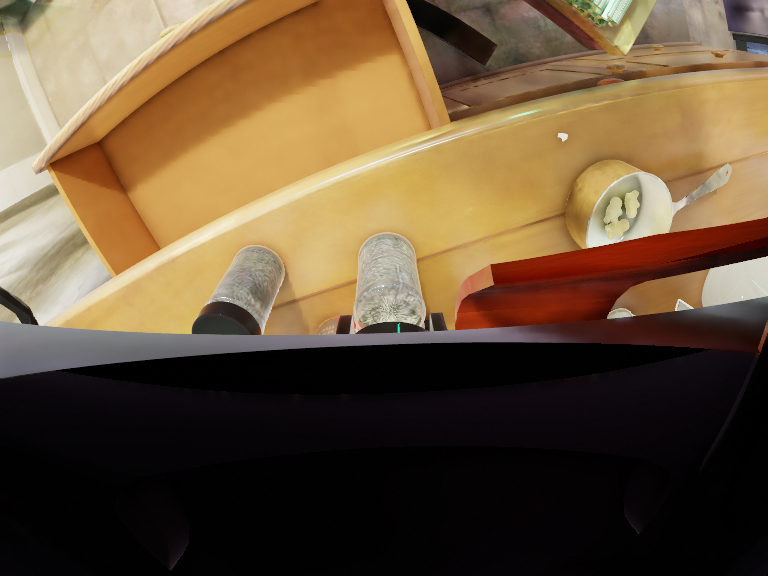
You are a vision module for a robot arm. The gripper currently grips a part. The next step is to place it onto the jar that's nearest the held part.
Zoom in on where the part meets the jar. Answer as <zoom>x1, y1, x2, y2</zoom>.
<zoom>310, 240, 490, 420</zoom>
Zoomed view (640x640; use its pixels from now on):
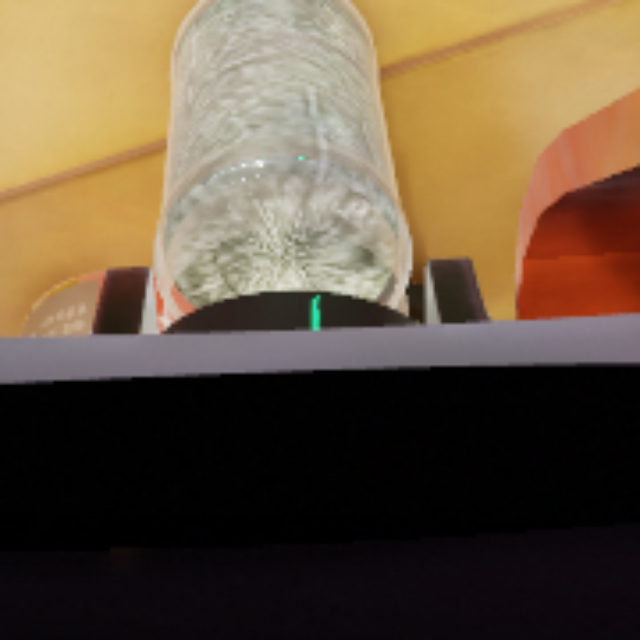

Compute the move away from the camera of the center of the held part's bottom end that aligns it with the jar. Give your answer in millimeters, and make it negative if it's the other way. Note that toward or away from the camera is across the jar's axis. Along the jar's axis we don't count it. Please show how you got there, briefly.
Leading end at (291, 376), jar at (283, 270)
Gap along the axis ≈ 31.3 mm
Pushed straight on, it lands at (284, 248)
Its miss has a component of 22.1 px closer to the camera
Scale that way ≈ 4.68 px/mm
Offset = 22.1 / 4.68 = 4.7 mm
Answer: +4.7

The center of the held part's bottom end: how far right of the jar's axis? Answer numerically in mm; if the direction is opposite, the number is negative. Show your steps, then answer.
Leading end at (291, 376), jar at (283, 270)
Gap along the axis ≈ 31.3 mm
Pushed straight on, it lands at (284, 248)
Its miss has a component of 3.0 px right
Scale that way ≈ 5.94 px/mm
Offset = 3.0 / 5.94 = 0.5 mm
Answer: +0.5

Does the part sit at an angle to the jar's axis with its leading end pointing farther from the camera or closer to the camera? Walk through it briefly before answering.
Leading end at (291, 376)
10 mm back along its center line: (293, 435)
If it were straight, that would be at (293, 424)
The difference has a component of 12.5 px farther from the camera
At about 4.87 px/mm, that's 12.5 / 4.87 = 2.6 mm
Its rear end leans asin(2.6 / 10) = 15° that way, so its leading end points closer to the camera
Answer: closer
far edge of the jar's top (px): (287, 366)
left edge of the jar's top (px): (153, 276)
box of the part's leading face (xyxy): [140, 288, 441, 449]
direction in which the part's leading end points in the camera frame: [-0.01, -0.75, 0.66]
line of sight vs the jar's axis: 38°
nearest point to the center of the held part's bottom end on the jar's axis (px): (289, 399)
